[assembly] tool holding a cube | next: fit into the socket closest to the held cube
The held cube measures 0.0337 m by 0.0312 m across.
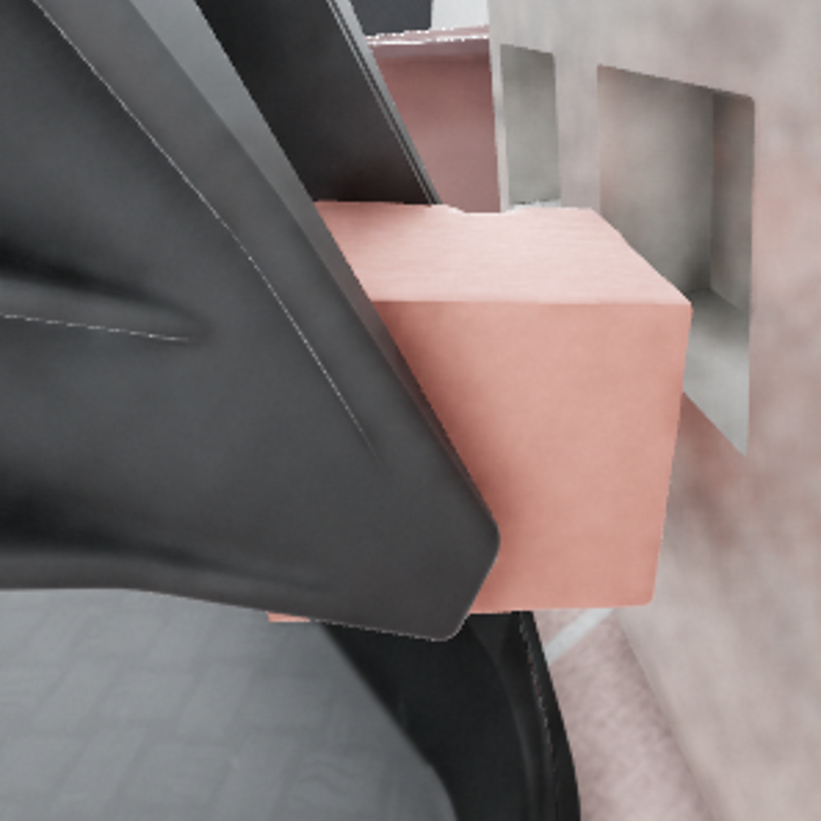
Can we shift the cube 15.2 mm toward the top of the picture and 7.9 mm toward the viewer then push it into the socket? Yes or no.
No. Tilt the cube's back end 9.5 degrees toward the bottom of the picture, pivoting on its leading end. Then make that move, and guide it straight in.

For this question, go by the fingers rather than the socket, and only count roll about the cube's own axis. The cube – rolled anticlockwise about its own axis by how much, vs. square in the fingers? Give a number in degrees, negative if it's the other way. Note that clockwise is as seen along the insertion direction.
5.1

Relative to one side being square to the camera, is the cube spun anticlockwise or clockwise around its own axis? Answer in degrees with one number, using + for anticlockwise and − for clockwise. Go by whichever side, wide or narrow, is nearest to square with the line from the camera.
-27.2

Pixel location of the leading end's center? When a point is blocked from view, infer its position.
(622, 377)

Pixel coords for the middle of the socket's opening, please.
(659, 229)

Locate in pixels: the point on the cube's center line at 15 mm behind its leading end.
(492, 376)

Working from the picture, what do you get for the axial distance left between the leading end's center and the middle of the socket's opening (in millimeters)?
4.6

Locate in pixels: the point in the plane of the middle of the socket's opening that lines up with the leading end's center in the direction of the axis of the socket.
(659, 370)

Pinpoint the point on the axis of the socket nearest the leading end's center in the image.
(620, 234)
